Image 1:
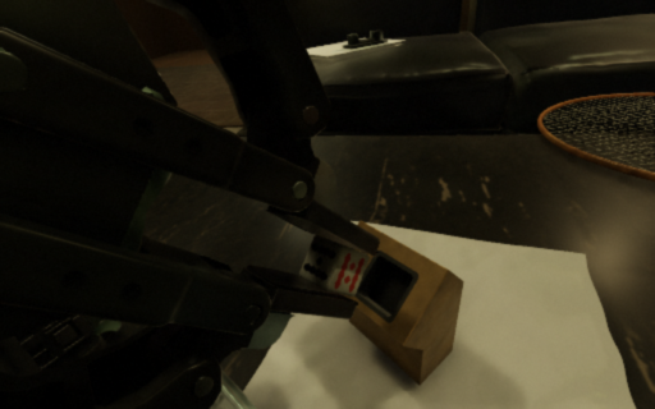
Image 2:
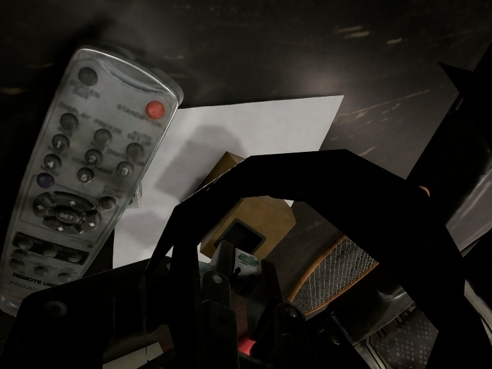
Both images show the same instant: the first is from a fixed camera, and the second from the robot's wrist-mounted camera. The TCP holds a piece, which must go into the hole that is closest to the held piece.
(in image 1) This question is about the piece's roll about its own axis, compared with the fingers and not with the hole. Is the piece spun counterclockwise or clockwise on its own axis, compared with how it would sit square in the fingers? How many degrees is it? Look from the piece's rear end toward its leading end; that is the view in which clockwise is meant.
1° clockwise

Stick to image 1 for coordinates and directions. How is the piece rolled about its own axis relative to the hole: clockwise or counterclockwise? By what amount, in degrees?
9° counterclockwise

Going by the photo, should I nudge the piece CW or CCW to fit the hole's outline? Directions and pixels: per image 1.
Nudge it 9° CW.

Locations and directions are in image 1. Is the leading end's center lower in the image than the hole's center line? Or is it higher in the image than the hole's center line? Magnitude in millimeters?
0.6 mm lower

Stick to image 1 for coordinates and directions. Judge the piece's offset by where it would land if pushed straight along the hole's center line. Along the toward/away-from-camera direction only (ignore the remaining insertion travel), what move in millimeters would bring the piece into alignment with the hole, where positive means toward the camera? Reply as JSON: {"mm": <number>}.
{"mm": 1.5}

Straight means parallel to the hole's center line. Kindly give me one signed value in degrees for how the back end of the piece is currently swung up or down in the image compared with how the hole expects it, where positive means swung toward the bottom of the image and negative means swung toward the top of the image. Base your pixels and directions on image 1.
+4°

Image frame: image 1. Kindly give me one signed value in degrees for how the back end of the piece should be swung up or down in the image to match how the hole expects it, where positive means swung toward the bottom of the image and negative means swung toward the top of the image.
-4°

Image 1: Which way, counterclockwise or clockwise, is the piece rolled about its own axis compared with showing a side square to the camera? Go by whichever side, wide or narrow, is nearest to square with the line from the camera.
clockwise

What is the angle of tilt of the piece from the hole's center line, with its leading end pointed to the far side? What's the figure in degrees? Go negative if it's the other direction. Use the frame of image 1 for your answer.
-5
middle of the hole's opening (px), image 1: (384, 284)
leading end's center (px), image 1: (348, 269)
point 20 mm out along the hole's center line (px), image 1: (360, 273)
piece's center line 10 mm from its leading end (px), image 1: (330, 264)
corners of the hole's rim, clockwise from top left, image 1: (379, 254), (414, 276), (389, 318), (356, 292)
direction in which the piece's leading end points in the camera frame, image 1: [0.67, 0.34, 0.66]
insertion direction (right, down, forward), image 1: [0.58, 0.39, 0.72]
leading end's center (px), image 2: (241, 265)
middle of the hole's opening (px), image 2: (239, 241)
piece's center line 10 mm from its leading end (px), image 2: (241, 274)
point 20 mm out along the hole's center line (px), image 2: (240, 261)
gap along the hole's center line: 25.9 mm
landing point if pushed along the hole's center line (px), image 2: (240, 239)
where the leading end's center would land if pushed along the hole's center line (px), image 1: (380, 284)
